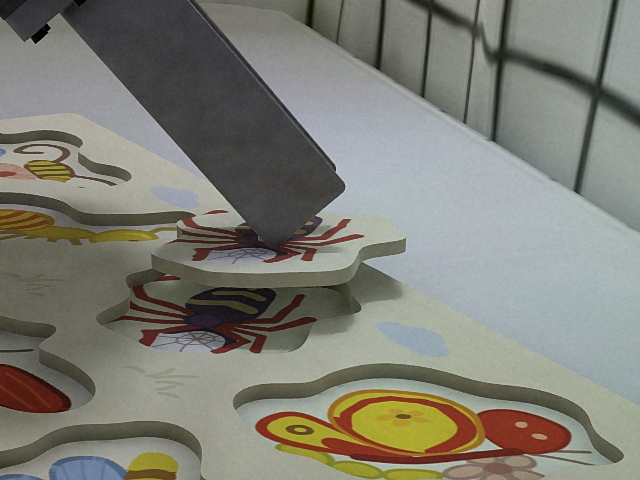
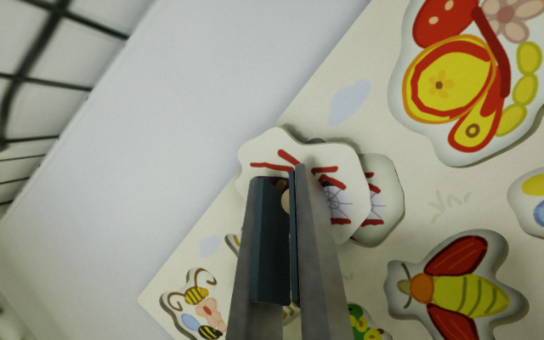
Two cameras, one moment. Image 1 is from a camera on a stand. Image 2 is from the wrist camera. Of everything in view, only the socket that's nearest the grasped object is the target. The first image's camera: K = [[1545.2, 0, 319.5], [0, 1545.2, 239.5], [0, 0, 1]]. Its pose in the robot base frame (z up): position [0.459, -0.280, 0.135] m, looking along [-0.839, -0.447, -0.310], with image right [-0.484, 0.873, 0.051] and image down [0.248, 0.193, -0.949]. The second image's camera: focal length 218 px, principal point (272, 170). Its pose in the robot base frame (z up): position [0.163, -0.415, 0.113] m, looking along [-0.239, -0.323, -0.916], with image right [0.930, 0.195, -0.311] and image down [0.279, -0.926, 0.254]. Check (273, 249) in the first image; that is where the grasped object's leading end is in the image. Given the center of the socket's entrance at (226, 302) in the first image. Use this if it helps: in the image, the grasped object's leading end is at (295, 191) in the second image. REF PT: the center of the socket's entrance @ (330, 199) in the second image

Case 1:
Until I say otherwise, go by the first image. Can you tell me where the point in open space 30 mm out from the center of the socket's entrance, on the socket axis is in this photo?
(230, 179)
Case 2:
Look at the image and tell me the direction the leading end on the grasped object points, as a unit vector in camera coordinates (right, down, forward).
[0.00, 0.97, 0.26]
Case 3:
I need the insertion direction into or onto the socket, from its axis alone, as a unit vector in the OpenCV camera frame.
[-0.05, 0.95, 0.31]
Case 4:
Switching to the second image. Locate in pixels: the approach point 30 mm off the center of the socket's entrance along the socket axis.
(325, 229)
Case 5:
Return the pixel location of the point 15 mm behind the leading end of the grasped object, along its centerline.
(286, 205)
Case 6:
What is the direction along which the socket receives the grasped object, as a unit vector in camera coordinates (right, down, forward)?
[0.31, -0.25, 0.92]
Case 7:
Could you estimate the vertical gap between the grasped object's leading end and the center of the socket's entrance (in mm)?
8.9 mm
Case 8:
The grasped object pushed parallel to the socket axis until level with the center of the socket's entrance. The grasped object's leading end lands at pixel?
(299, 185)
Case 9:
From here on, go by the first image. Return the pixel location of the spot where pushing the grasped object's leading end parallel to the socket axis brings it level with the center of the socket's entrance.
(272, 284)
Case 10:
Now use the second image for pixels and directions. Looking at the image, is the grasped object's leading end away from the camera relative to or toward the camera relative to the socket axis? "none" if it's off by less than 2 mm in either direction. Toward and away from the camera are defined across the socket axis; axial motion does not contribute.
none
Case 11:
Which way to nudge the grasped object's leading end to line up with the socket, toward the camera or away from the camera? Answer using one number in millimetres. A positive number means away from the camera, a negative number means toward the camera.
+1.1
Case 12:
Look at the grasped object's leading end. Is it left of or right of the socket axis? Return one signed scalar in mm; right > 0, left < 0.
-17.3
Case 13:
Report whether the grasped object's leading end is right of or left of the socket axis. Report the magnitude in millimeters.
left, 17.3 mm
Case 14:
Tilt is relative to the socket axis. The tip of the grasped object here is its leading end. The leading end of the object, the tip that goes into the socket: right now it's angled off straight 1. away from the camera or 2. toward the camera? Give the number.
2
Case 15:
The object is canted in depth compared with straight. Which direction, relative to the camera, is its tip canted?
Toward the camera
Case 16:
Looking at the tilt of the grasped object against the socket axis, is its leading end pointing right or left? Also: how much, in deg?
right, 1.1 degrees
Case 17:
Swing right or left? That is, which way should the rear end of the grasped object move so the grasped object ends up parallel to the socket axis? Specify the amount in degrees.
right, 1.1 degrees
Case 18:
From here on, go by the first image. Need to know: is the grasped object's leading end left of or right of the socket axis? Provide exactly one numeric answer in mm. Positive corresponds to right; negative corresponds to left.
+10.8
